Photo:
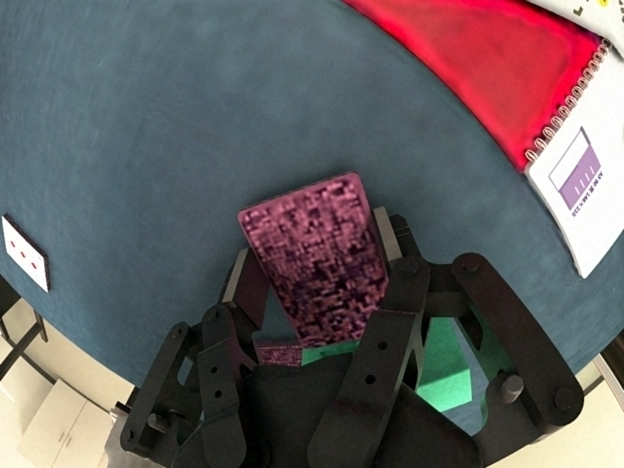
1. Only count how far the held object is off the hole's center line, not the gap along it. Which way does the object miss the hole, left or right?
left
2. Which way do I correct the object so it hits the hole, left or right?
right
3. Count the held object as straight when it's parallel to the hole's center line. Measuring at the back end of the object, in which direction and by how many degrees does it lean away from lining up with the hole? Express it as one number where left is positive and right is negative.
-7°
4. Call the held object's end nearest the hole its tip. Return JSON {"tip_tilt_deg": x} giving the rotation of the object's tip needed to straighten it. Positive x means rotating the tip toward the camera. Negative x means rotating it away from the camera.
{"tip_tilt_deg": -3}
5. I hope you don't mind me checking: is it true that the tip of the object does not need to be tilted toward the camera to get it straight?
Yes
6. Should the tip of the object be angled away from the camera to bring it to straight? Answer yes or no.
yes
